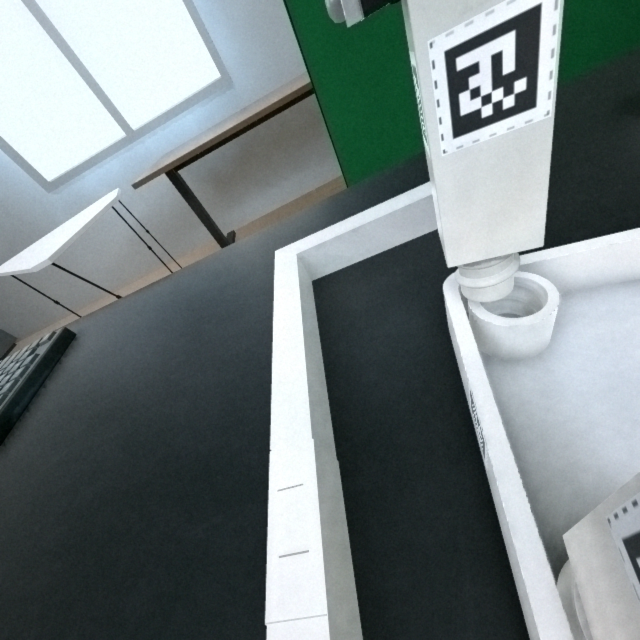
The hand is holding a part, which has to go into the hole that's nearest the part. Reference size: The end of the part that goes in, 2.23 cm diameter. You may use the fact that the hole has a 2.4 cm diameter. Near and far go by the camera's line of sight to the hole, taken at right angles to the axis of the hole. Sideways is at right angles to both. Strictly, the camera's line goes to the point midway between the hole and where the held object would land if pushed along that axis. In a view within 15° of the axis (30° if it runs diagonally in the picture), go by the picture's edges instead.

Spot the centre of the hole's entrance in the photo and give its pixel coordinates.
(511, 296)

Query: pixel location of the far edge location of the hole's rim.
(511, 277)

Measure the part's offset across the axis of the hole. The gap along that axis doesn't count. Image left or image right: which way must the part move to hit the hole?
Image right

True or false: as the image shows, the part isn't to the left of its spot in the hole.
False

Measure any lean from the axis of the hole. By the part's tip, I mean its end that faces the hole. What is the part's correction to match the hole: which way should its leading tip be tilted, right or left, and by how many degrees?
Left, 2 degrees

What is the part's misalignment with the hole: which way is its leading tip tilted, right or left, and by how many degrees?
Right, 2 degrees

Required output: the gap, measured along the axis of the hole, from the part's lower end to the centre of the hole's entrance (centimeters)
0.21

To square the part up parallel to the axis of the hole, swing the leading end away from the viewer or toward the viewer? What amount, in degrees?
5° away

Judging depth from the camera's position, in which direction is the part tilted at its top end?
Away from the camera's position

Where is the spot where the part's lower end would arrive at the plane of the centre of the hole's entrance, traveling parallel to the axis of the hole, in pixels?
(486, 292)

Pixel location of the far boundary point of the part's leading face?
(487, 275)

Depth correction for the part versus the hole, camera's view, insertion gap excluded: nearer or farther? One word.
nearer

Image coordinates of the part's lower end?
(486, 288)

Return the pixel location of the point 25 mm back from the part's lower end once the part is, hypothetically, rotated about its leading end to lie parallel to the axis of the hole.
(486, 242)
